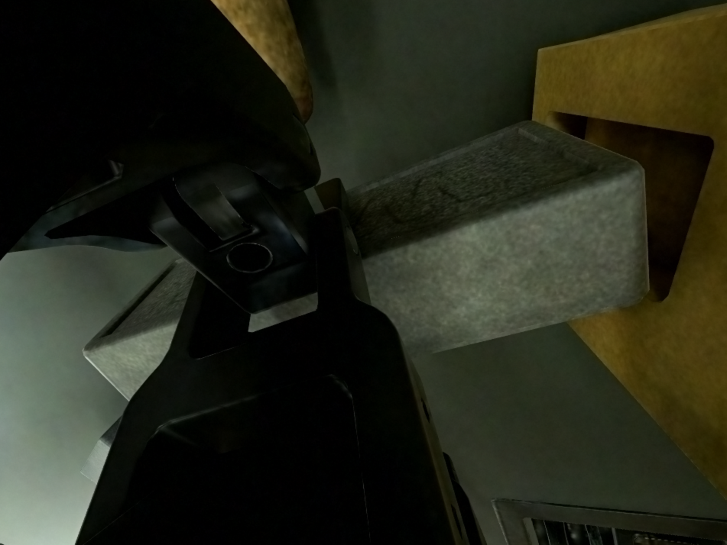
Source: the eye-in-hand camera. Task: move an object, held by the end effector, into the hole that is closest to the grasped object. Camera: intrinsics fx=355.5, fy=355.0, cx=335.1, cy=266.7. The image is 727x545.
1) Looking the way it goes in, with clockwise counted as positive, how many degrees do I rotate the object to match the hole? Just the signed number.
-2
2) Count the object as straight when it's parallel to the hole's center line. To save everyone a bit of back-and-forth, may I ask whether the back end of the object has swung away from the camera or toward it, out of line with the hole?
Away
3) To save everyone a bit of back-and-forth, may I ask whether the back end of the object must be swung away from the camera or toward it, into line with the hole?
Toward
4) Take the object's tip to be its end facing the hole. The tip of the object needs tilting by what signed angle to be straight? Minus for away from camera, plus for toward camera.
-9°
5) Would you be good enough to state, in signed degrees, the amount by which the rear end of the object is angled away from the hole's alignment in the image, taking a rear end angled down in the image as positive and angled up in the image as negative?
+13°
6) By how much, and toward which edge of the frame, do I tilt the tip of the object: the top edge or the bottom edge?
13° toward the bottom edge
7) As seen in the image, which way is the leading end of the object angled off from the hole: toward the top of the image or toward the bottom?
top
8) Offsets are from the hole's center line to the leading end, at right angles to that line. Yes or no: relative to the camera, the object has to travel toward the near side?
No
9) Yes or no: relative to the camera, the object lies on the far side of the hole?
No
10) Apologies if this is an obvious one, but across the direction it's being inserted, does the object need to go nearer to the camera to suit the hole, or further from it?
further
